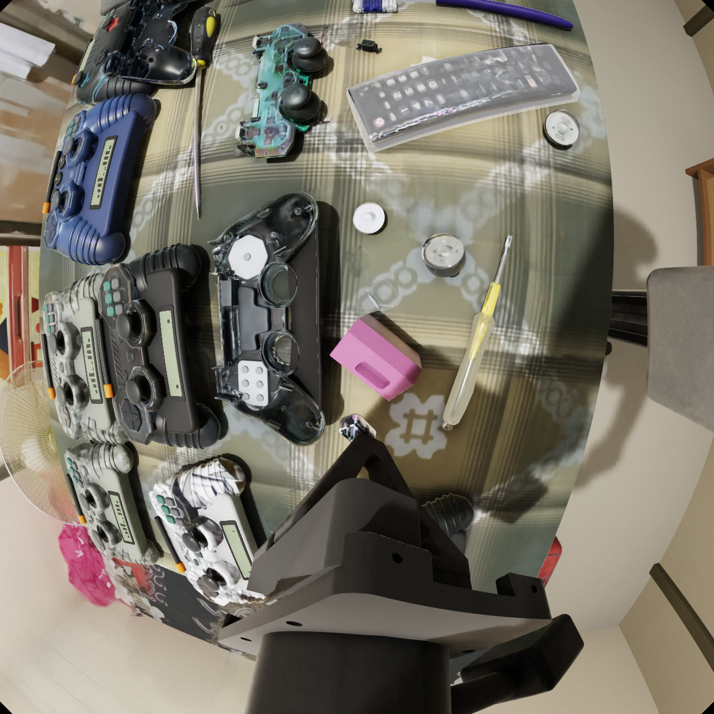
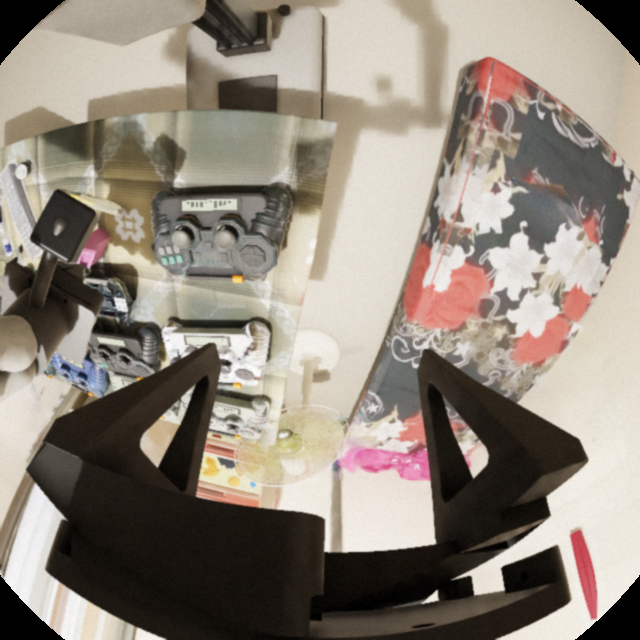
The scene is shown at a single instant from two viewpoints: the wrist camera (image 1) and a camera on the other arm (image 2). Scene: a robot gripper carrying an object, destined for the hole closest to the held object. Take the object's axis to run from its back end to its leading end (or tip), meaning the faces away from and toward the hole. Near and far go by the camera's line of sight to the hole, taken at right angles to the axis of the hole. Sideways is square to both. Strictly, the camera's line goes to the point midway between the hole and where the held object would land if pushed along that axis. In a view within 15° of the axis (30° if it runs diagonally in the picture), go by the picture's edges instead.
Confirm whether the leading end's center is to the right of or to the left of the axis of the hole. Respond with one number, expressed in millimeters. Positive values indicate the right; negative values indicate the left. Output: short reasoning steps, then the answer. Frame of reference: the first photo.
Leading end at (358, 425), hole at (372, 375)
Gap along the axis ≈ 30.9 mm
Pushed straight in, it lands at (385, 381)
Its miss has a component of 13.9 px to the right
Scale that way ≈ 1.83 px/mm
Offset = 13.9 / 1.83 = 7.6 mm
Answer: 7.6

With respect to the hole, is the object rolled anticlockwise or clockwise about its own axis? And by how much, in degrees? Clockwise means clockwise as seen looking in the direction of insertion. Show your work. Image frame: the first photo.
Across its leading end, its midline runs from (349, 428) to (368, 421)
Matched to the hole, that would run from (353, 430) to (364, 419)
So it's rolled about 27° clockwise
Answer: 27° clockwise

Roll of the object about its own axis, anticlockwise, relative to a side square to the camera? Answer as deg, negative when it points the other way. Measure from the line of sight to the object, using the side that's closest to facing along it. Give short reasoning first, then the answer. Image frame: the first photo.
Across its leading end, its midline runs from (349, 428) to (368, 421)
Square to the camera, that would run from (347, 425) to (369, 425)
So it's rolled about 35° anticlockwise
Answer: 35

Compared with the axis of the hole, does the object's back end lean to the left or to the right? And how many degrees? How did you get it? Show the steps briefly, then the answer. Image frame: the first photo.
Leading end at (358, 425)
10 mm back along its center line: (358, 442)
If it were straight, that would be at (348, 441)
The difference has a component of 8.1 px to the right
At about 2.08 px/mm, that's 8.1 / 2.08 = 3.9 mm
Its back end leans asin(3.9 / 10) = 23° that way, so its leading end points to the left
Answer: 23° right

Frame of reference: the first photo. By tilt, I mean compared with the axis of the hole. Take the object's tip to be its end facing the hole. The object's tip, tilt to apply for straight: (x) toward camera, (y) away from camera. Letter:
x
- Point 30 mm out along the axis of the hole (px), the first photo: (345, 417)
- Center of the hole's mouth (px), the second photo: (85, 259)
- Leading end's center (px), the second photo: (83, 272)
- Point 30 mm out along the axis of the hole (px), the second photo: (84, 276)
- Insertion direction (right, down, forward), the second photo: [-0.47, -0.80, 0.37]
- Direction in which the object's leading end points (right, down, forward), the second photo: [-0.50, -0.48, 0.72]
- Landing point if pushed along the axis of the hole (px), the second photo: (84, 255)
